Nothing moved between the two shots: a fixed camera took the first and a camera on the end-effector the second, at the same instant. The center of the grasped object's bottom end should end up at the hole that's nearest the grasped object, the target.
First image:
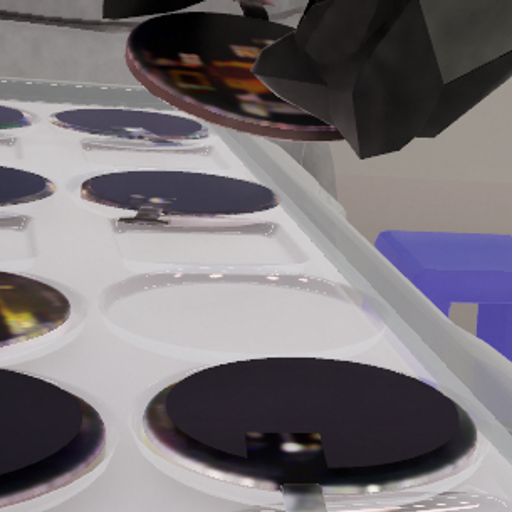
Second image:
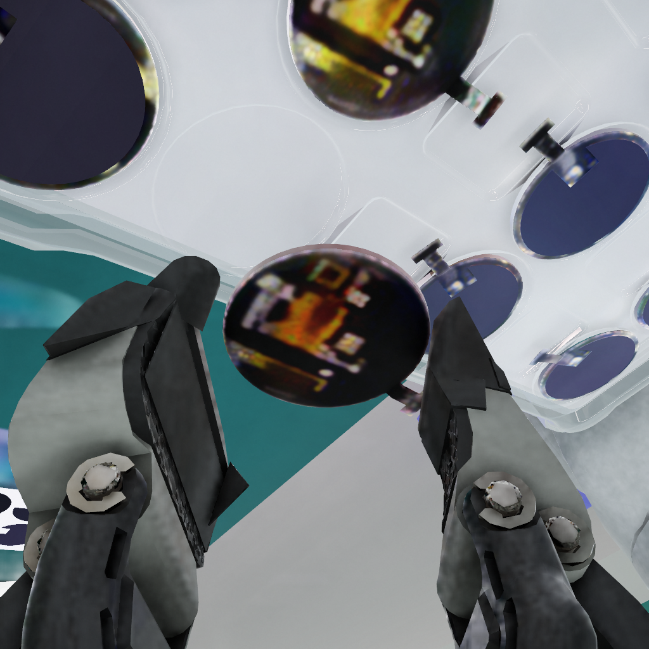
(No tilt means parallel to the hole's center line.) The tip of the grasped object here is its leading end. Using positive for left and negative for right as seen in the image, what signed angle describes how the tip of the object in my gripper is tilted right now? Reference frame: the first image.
7°
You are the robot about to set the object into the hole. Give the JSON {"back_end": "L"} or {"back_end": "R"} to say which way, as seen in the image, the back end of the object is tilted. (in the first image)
{"back_end": "R"}
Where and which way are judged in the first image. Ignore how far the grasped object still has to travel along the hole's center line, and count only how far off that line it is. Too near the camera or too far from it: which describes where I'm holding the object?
Too far from it.
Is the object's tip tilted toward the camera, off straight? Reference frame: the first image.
No.
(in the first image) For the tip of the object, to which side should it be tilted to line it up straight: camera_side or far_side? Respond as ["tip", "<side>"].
["tip", "camera_side"]
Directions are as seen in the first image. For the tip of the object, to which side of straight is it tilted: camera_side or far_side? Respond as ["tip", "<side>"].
["tip", "far_side"]
